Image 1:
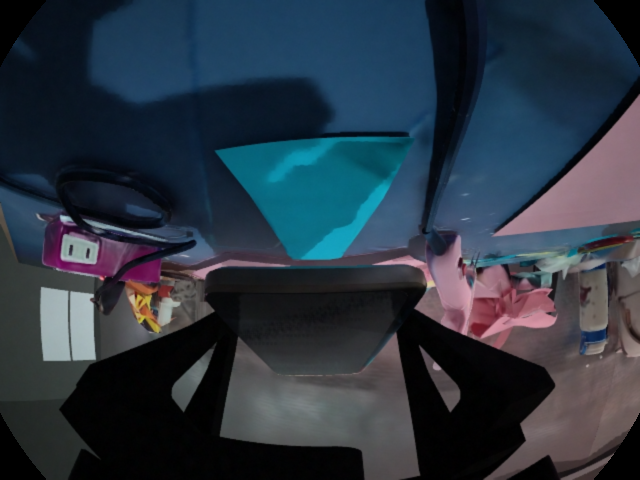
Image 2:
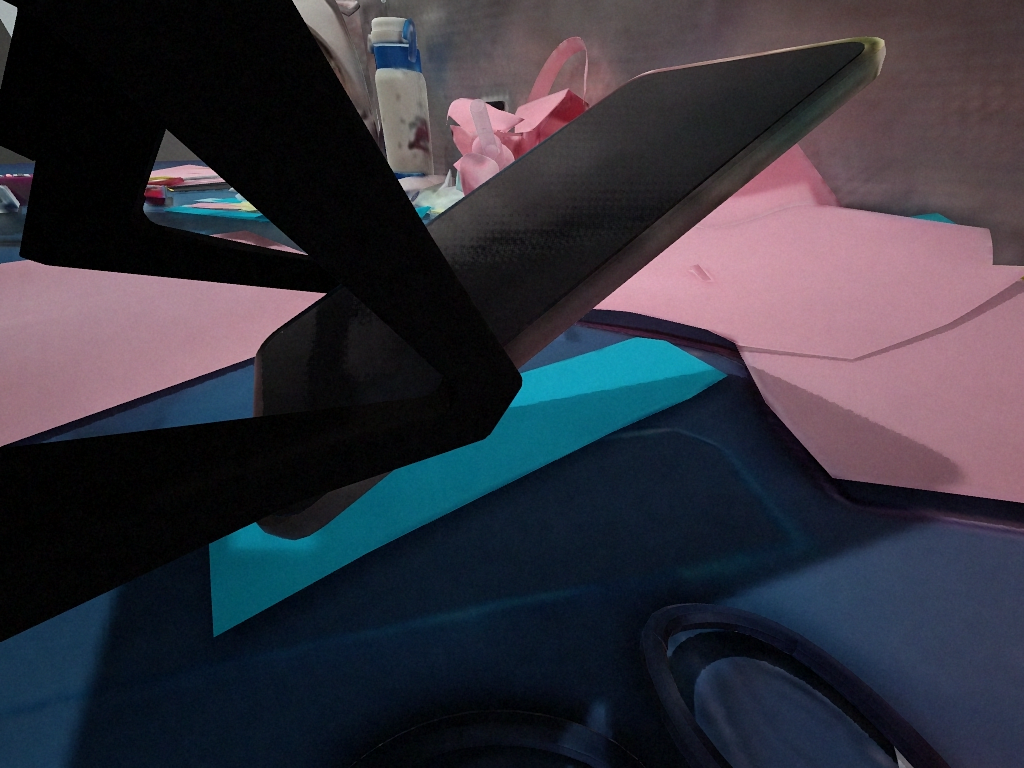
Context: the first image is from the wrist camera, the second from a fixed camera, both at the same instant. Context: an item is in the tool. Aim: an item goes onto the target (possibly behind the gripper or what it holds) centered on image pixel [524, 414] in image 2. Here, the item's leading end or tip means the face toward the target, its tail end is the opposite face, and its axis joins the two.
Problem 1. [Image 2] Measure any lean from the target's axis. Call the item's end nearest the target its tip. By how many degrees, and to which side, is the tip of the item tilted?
21.9° to the right
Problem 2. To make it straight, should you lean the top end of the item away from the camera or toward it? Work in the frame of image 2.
away
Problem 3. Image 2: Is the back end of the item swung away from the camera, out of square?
No
